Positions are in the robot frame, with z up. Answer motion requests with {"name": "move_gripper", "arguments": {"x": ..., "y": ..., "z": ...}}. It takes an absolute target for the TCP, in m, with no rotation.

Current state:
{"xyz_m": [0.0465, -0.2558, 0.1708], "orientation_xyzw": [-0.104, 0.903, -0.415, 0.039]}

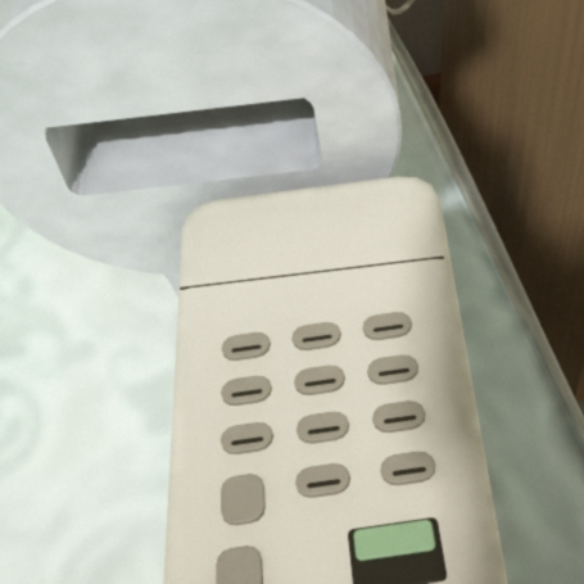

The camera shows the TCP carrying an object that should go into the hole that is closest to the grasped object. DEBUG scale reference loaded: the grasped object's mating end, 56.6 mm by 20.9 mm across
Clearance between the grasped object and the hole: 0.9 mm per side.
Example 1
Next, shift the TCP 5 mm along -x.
{"name": "move_gripper", "arguments": {"x": 0.0415, "y": -0.2558, "z": 0.1708}}
